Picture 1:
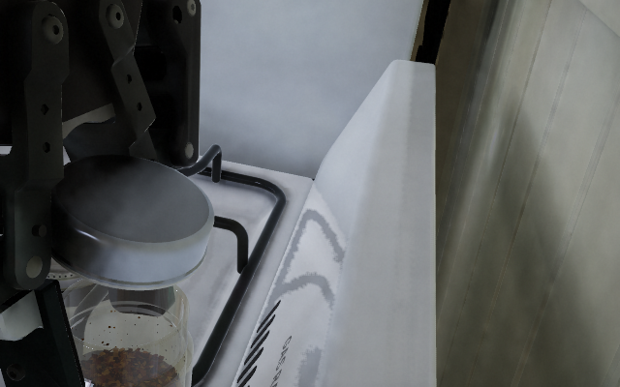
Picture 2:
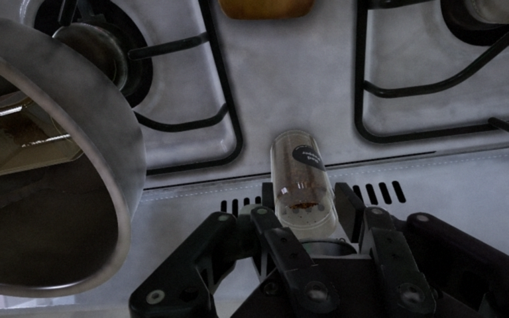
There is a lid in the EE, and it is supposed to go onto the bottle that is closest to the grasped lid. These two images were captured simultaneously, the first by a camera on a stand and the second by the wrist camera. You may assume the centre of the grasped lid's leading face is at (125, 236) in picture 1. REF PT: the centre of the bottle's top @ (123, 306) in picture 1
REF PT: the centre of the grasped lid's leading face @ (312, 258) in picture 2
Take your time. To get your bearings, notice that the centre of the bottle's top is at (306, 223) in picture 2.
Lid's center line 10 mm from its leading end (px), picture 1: (132, 207)
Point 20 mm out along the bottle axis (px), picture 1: (124, 250)
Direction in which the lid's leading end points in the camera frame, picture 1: [-0.33, 0.82, 0.47]
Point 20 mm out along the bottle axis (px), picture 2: (311, 250)
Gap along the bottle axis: 0.0248 m
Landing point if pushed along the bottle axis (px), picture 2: (306, 224)
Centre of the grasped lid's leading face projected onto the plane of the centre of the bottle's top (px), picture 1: (124, 306)
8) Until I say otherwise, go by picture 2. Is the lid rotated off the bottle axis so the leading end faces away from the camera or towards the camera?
Towards
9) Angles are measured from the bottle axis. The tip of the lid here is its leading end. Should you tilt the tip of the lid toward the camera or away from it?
away
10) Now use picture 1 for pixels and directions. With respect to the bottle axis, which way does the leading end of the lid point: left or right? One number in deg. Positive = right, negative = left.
-10
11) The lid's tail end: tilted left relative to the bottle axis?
No
